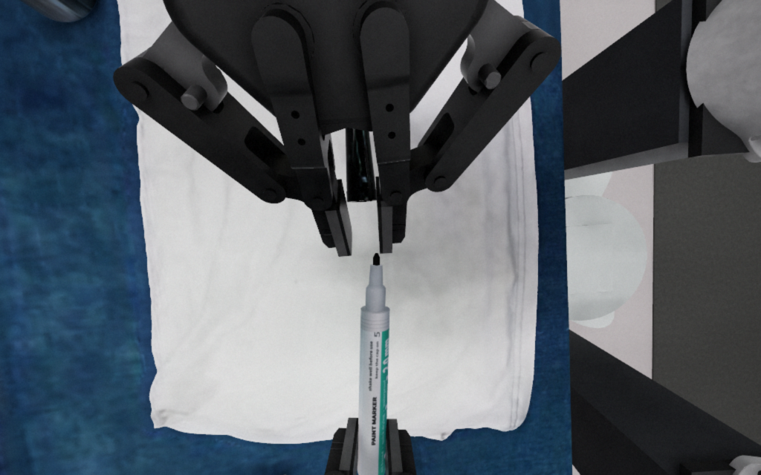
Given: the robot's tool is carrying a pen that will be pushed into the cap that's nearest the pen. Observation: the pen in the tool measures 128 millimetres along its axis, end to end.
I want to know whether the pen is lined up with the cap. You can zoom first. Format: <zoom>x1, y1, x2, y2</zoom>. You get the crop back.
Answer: <zoom>310, 170, 470, 330</zoom>
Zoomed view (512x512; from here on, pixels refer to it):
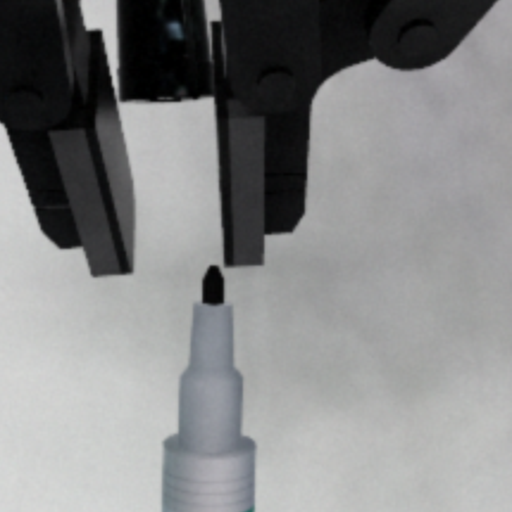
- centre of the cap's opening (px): [167, 100]
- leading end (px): [213, 265]
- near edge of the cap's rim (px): [166, 98]
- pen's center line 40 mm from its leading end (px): [208, 490]
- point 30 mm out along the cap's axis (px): [179, 273]
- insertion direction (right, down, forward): [-0.07, -0.99, -0.08]
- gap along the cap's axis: 29.0 mm
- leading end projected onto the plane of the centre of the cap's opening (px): [202, 97]
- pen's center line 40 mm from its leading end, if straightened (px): [229, 488]
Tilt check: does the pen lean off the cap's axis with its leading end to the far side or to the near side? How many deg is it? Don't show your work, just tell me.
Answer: far side, 1.0°
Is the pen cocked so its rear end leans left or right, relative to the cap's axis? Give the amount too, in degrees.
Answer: left, 5.2°
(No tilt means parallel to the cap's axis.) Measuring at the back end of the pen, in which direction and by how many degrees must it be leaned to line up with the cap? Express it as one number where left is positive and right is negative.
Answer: -5.2°
